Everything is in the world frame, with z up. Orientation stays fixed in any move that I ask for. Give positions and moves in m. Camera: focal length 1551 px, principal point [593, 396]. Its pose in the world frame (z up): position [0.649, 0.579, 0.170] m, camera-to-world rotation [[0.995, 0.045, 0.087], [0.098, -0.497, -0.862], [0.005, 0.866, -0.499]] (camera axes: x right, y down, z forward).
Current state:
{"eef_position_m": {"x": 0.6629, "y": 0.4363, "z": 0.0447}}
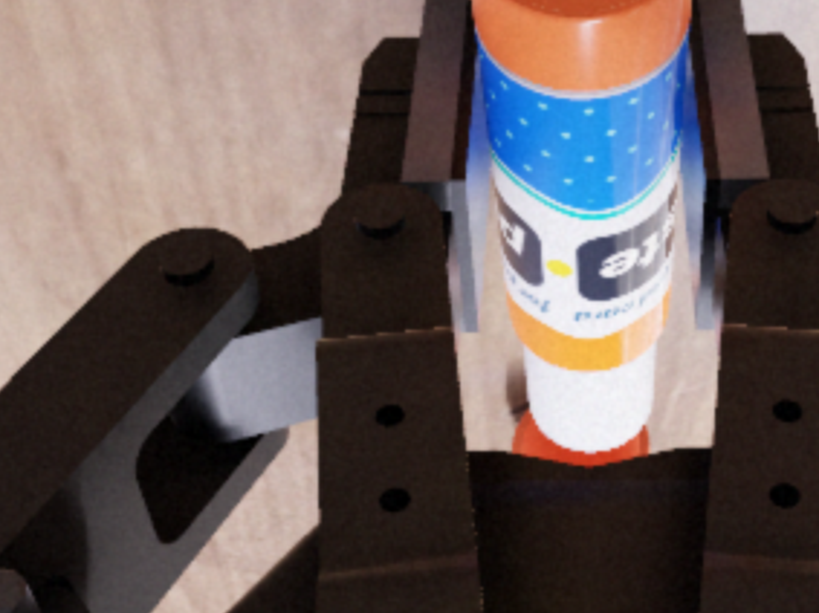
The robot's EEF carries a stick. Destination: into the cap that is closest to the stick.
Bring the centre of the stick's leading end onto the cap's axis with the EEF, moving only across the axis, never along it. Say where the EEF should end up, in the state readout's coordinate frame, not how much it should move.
{"x": 0.6595, "y": 0.4357, "z": 0.0409}
